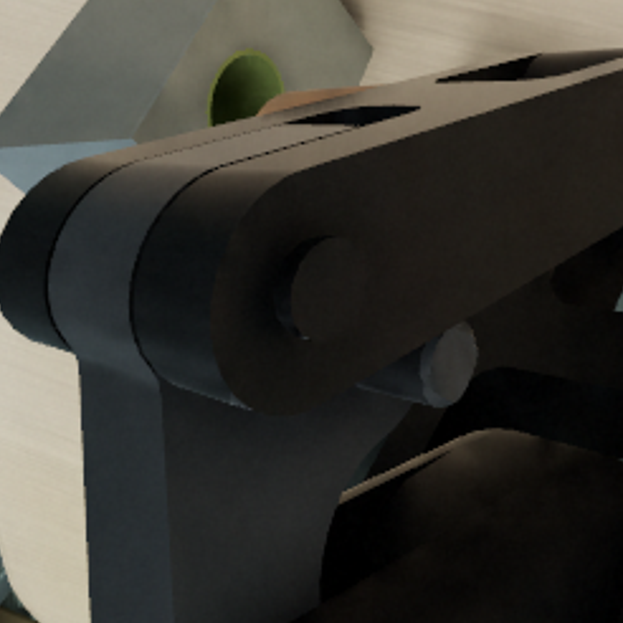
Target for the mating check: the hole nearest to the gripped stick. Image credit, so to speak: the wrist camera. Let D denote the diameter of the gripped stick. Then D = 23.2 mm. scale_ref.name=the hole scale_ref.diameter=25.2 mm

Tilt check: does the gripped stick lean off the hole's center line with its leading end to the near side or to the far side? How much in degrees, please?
12 deg to the far side
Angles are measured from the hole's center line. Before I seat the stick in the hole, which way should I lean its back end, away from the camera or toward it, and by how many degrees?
Away from the camera, by 12 degrees.
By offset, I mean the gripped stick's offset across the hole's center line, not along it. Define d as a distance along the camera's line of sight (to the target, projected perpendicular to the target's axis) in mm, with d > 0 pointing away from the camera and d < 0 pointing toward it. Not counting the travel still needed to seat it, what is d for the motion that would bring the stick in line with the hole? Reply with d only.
6.4
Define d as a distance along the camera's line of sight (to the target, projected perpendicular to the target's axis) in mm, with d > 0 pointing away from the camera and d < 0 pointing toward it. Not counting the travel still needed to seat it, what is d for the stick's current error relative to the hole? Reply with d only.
-6.4
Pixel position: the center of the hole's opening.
(248, 108)
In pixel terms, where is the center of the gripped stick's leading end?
(287, 145)
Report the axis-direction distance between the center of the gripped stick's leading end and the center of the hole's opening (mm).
16.5
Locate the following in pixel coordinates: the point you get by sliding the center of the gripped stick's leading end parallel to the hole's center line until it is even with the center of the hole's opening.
(228, 148)
